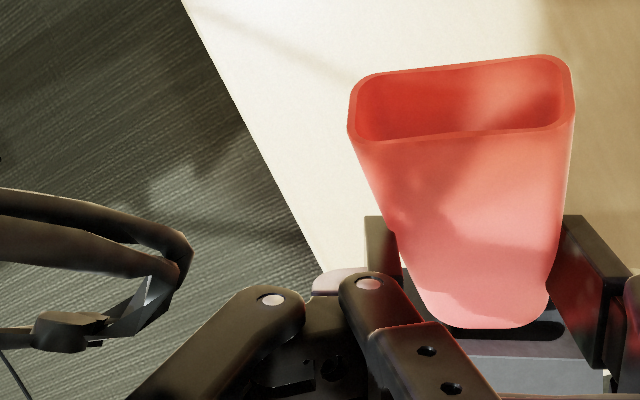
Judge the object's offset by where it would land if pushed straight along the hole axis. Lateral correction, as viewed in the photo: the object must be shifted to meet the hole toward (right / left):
Right
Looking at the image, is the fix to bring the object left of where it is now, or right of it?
The fix is to bring it right.
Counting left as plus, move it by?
-4.3 mm
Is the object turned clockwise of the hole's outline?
No.
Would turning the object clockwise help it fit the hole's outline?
Yes.
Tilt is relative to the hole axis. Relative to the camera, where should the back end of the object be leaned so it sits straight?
Away from the camera
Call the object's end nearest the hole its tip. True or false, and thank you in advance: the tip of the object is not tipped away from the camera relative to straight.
False
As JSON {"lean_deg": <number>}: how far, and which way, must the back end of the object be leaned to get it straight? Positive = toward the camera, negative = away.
{"lean_deg": -20}
